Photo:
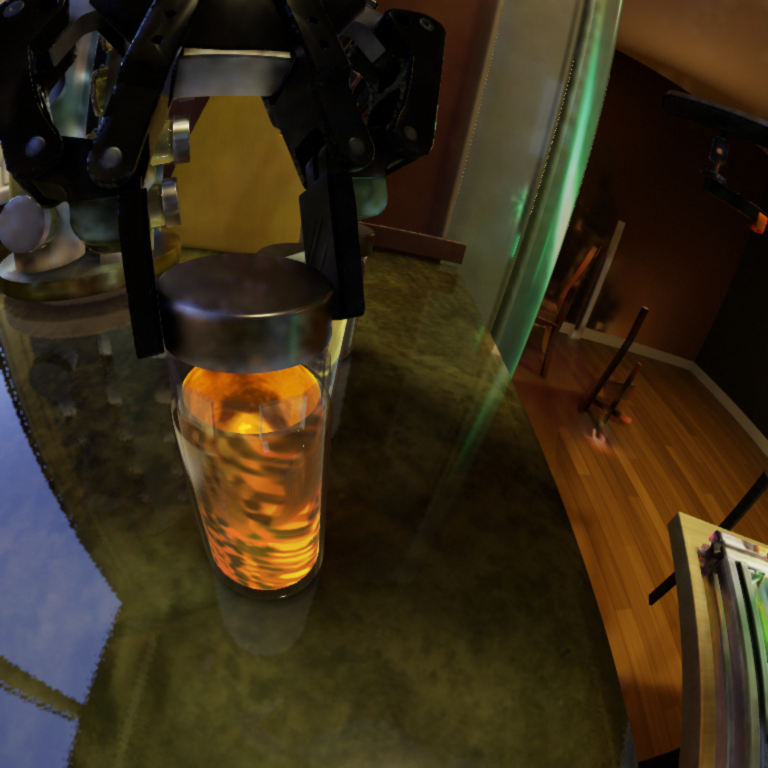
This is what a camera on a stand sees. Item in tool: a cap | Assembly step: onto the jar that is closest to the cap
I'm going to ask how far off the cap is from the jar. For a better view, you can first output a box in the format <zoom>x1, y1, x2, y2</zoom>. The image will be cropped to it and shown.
<zoom>120, 160, 430, 470</zoom>
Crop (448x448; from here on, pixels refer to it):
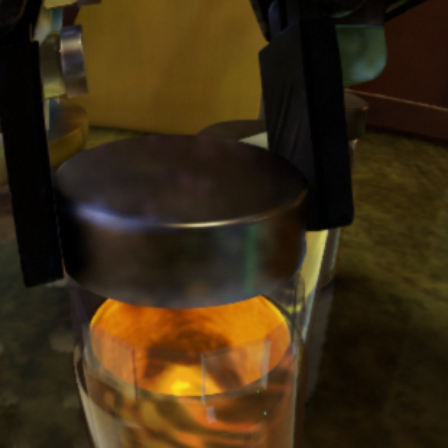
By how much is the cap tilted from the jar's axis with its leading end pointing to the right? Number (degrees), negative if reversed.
1
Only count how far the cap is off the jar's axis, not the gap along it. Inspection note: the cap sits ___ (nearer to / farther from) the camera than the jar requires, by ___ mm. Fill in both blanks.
Farther from, 11 mm
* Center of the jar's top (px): (188, 282)
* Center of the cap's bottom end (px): (181, 239)
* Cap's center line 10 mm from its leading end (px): (182, 186)
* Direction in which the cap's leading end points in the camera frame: [-0.18, 0.82, 0.54]
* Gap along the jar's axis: 2 mm
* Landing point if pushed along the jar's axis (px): (181, 249)
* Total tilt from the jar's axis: 1°
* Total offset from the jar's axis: 12 mm
